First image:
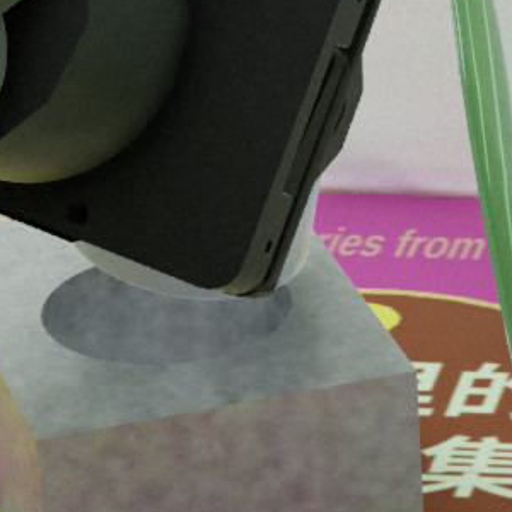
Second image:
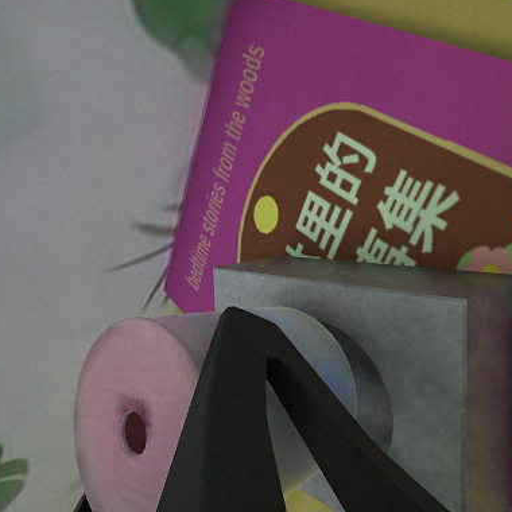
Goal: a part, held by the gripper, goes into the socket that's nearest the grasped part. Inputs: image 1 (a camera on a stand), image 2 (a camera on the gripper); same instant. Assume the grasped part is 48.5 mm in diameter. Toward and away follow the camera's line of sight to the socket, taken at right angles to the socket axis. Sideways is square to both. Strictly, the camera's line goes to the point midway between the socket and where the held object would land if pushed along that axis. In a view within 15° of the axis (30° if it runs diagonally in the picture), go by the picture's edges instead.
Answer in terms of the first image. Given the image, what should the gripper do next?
Swing the part's back end 12.2 degrees left and 4.8 degrees farther from the camera, pivoting on its leading end. Move the part 4.5 mm left and 5.9 mm closer to the camera. Then guide it straight in.
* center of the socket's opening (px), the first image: (166,306)
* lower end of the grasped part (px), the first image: (184,238)
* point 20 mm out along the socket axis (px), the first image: (159,214)
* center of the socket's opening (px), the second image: (319,396)
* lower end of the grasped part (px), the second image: (283,386)
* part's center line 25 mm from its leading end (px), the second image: (230,403)
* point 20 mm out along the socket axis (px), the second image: (277,420)
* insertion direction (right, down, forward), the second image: [0.73, -0.09, 0.68]
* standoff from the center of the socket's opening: 11.7 mm
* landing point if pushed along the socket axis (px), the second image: (307,375)
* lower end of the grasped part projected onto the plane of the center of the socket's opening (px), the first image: (188,291)
